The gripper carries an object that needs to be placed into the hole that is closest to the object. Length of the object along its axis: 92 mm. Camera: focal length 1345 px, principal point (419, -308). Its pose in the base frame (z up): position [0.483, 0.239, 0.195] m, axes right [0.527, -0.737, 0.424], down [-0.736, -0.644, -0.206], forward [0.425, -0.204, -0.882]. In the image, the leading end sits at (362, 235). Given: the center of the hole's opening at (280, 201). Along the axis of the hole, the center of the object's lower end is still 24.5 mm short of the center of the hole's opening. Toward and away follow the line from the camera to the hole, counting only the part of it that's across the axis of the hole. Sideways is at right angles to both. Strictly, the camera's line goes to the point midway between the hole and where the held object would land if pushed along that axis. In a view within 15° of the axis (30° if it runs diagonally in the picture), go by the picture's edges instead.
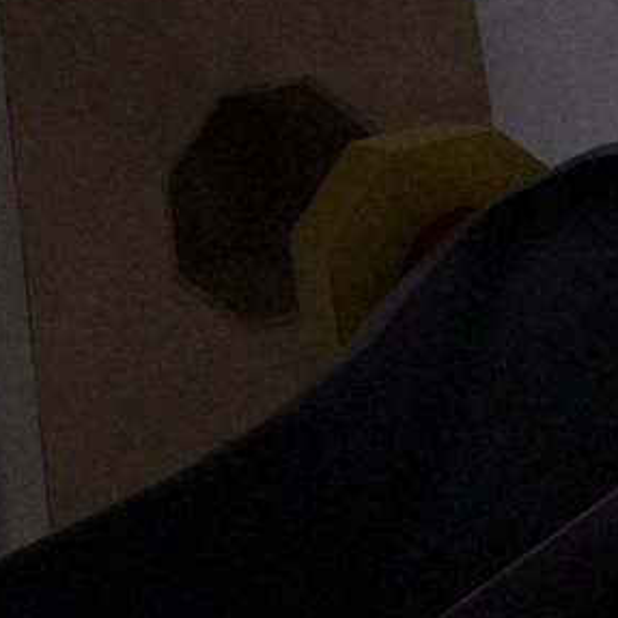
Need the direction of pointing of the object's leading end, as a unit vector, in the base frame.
[0.04, -0.12, -0.99]
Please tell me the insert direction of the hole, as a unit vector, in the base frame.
[0.00, 0.00, -1.00]
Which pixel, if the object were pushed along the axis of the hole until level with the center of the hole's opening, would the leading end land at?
(277, 202)
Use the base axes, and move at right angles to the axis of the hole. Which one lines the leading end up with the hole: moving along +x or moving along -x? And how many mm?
+x, 0.3 mm
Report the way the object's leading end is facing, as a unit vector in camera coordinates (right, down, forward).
[-0.31, 0.25, 0.92]
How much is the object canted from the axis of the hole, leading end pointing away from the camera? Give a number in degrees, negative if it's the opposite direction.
+7
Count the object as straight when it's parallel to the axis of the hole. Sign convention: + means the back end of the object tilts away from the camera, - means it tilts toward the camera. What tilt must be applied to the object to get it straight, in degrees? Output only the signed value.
+7
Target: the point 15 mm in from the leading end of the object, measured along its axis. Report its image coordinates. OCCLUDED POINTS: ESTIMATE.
(410, 257)
